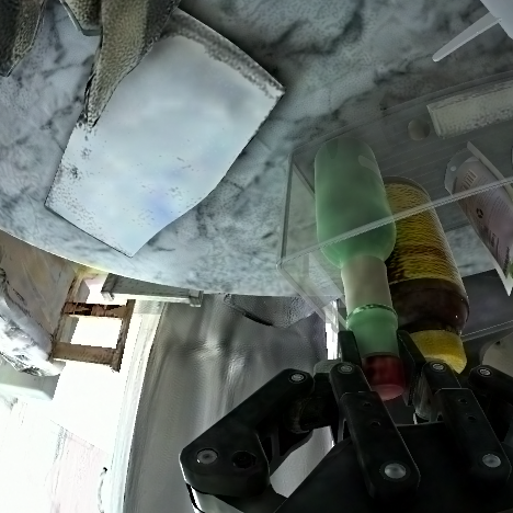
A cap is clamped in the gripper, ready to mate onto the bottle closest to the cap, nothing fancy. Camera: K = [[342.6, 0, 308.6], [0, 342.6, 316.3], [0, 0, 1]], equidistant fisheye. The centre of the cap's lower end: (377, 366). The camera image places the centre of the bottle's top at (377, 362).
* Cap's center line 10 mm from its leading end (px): (379, 386)
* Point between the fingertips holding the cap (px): (370, 347)
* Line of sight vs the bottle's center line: 64 degrees
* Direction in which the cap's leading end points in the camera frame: [-0.02, -0.83, 0.56]
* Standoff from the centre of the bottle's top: 3 mm
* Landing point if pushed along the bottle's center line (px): (376, 360)
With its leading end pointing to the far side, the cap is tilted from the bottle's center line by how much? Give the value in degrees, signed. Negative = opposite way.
-1
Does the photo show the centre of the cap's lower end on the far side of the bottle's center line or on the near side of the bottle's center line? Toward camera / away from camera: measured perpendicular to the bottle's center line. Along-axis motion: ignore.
Near side
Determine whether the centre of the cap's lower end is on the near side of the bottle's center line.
Yes
